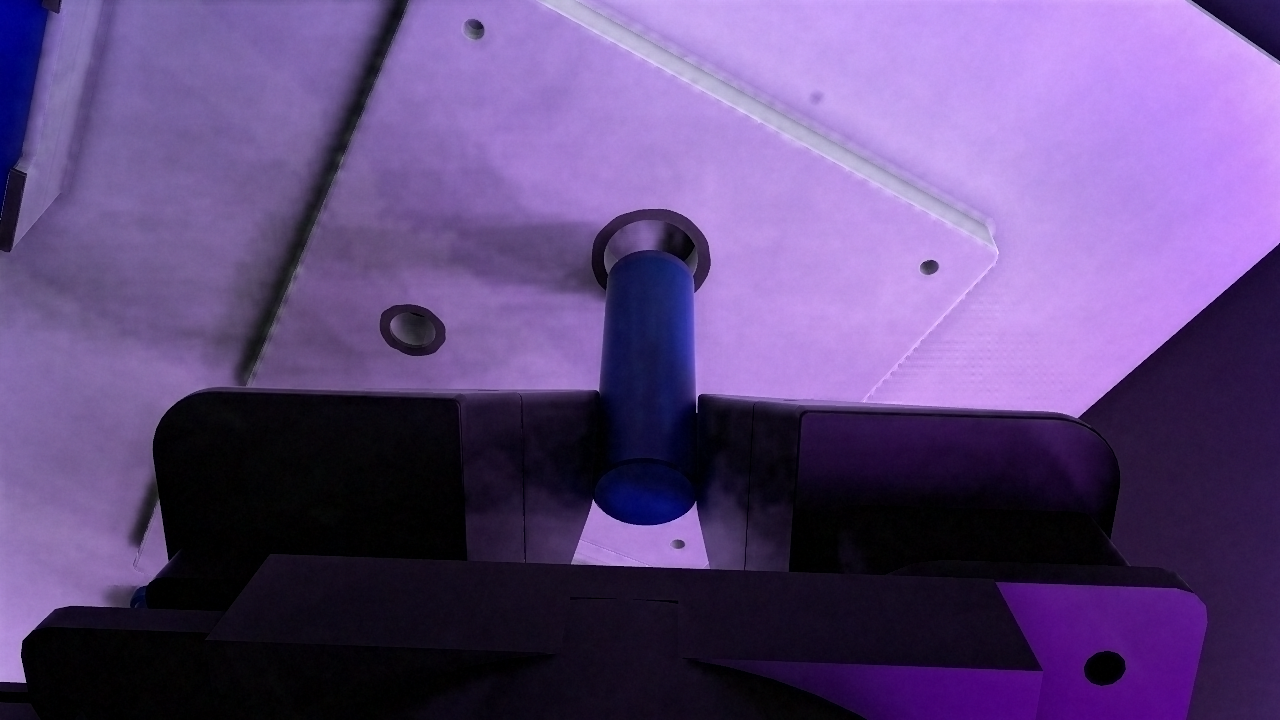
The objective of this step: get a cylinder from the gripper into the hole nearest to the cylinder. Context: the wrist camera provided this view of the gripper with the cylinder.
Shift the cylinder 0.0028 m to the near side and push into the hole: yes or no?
No. Tilt the cylinder's rear end 4° to the near side, pivoting on its leading end. Then make that move, and guide it straight in.

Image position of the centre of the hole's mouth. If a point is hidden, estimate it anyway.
(650, 259)

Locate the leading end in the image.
(650, 282)

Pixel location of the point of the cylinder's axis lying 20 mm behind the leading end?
(648, 358)

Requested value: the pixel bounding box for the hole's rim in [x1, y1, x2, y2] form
[604, 219, 697, 297]

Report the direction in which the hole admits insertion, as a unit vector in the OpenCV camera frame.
[0.02, -0.64, 0.76]

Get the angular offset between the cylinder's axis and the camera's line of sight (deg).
40

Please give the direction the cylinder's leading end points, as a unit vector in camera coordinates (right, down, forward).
[0.02, -0.70, 0.72]

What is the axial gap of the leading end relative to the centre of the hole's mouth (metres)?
0.0032

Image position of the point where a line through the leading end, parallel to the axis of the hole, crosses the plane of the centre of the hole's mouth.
(650, 272)

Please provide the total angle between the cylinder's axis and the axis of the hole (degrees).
4
